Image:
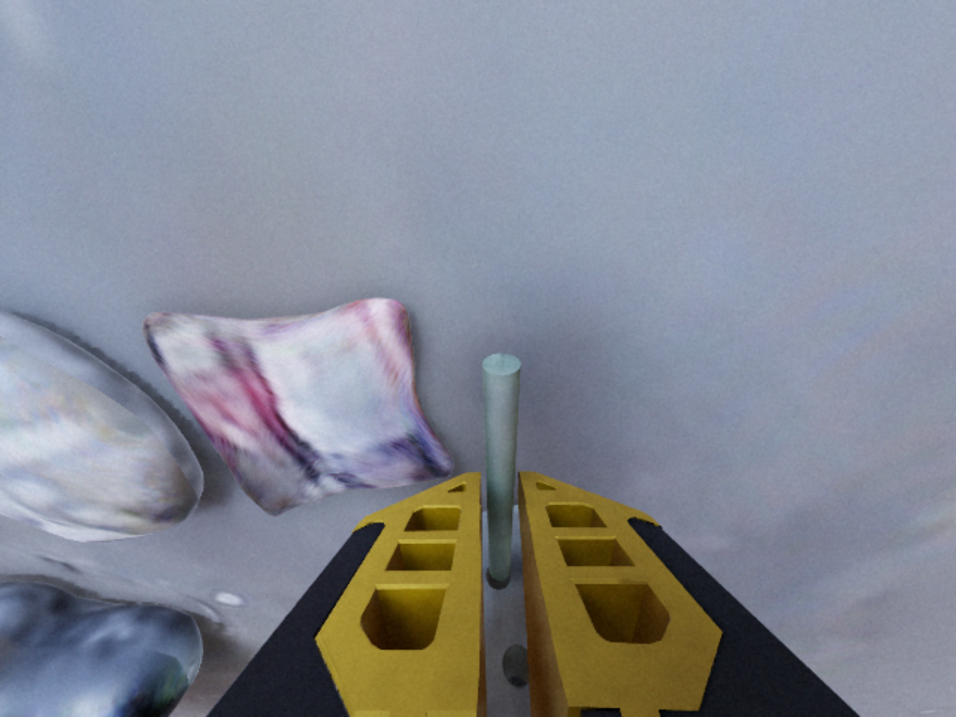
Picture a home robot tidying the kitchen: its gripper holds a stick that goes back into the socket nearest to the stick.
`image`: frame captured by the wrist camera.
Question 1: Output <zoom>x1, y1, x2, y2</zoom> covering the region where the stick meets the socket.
<zoom>420, 490, 570, 640</zoom>
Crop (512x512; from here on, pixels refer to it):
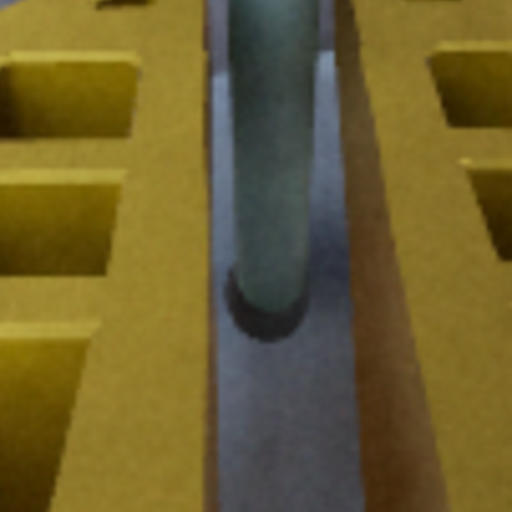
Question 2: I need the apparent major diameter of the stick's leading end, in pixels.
81 px
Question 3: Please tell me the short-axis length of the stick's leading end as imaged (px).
69 px
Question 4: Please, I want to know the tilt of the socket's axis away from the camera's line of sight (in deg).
25°
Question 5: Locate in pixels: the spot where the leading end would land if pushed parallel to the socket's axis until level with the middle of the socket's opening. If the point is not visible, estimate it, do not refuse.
(271, 274)
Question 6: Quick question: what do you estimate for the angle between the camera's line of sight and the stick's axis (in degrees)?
21°
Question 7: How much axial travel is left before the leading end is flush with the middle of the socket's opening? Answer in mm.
1 mm
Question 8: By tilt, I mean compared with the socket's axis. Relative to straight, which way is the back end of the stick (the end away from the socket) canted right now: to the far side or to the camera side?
Camera side
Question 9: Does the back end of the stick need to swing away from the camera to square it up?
Yes
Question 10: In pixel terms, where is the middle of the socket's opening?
(267, 292)
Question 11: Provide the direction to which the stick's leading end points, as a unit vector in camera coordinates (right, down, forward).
[0.04, 0.83, 0.56]
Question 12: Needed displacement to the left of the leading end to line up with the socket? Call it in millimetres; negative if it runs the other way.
1
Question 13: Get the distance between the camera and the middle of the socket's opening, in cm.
14.2 cm
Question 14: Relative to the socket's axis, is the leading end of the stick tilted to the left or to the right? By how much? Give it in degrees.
Left, 1°
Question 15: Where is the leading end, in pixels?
(271, 270)
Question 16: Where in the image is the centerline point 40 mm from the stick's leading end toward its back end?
(272, 75)
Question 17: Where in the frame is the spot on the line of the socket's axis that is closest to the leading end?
(266, 288)
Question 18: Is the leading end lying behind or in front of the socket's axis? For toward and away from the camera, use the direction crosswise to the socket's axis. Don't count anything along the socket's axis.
Behind
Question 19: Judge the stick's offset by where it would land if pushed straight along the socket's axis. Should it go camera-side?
Yes.
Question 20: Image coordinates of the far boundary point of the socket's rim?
(265, 244)
